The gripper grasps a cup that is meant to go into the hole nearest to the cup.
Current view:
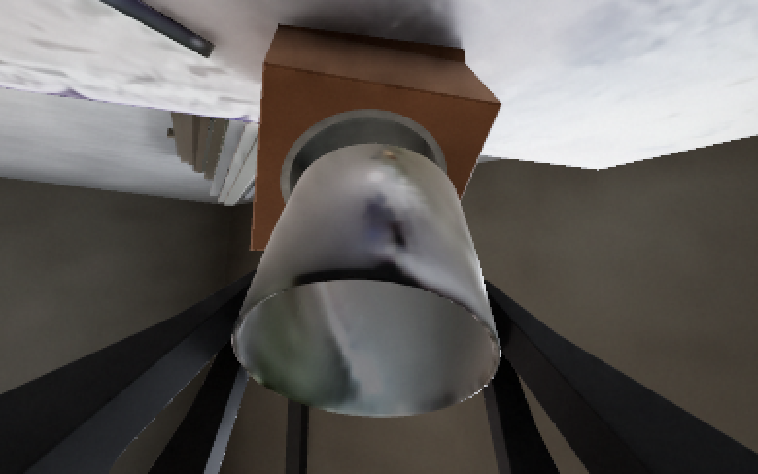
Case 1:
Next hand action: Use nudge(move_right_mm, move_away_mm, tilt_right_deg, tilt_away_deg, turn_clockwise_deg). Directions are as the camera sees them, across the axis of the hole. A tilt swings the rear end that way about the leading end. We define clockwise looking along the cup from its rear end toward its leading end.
nudge(-2.4, 13.8, 9, -1, 0)
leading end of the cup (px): (376, 209)
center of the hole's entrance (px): (366, 184)
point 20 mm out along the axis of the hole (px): (371, 215)
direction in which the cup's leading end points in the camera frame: [0.03, -0.58, 0.82]
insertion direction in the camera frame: [-0.13, -0.54, 0.83]
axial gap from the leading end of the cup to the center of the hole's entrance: 33 mm
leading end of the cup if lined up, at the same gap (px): (374, 237)
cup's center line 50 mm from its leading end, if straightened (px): (399, 344)
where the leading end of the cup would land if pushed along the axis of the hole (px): (368, 158)
